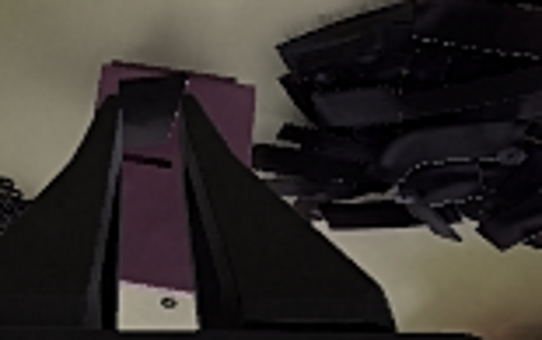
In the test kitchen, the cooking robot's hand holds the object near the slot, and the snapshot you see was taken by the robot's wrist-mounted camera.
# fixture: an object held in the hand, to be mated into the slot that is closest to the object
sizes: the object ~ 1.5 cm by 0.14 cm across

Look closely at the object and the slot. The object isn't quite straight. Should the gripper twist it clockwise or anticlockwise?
clockwise

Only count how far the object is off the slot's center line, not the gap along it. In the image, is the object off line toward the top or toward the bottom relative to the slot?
Toward the top

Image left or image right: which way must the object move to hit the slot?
Image right

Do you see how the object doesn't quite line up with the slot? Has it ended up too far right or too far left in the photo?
It's ended up too far left.

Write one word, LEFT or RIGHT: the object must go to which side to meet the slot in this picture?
RIGHT
